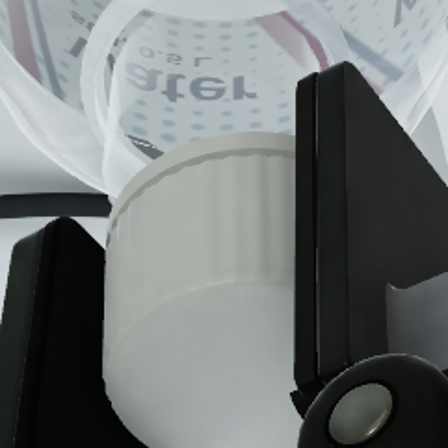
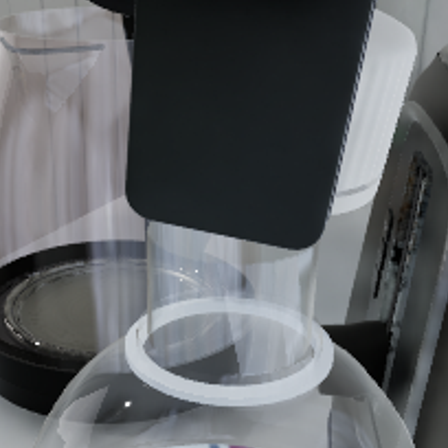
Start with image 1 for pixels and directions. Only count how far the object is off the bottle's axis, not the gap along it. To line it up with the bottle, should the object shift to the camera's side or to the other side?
the camera's side
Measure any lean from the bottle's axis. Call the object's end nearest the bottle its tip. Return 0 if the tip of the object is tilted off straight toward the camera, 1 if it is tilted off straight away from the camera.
0
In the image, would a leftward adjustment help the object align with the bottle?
Yes
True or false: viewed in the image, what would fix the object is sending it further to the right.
False
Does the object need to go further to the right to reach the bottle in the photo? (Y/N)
N
